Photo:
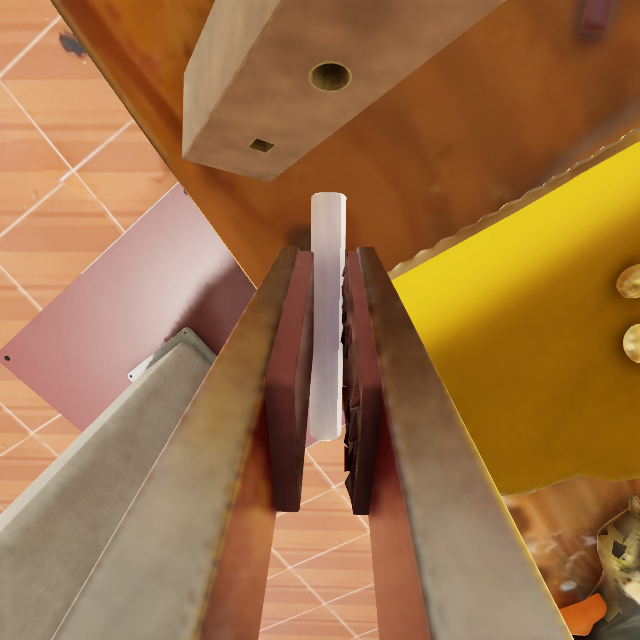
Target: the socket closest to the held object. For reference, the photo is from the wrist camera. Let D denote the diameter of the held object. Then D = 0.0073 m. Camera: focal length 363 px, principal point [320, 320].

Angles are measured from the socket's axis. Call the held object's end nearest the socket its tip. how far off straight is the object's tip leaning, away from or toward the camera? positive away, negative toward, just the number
-12°
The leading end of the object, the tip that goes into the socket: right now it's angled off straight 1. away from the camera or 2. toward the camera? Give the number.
2
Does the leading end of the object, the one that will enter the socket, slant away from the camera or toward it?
toward
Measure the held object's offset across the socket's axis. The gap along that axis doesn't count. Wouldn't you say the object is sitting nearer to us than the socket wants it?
Yes
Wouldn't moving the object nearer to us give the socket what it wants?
No
